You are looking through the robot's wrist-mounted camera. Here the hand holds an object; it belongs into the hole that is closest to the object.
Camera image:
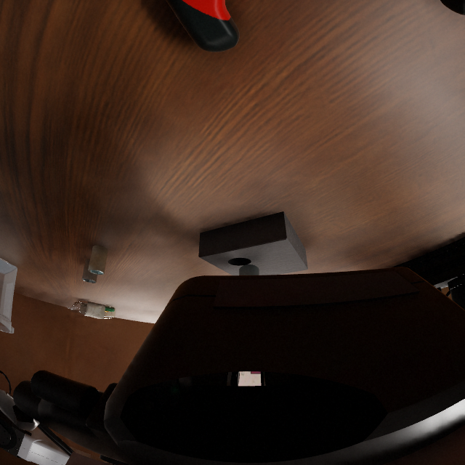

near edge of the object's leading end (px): (249, 264)
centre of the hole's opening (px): (239, 261)
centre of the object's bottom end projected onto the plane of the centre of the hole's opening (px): (248, 261)
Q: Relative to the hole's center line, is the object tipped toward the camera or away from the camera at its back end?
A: toward
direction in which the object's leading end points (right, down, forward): [0.02, -0.78, 0.63]
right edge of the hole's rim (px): (251, 261)
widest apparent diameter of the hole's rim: 23 px
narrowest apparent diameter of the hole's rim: 8 px
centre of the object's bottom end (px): (249, 269)
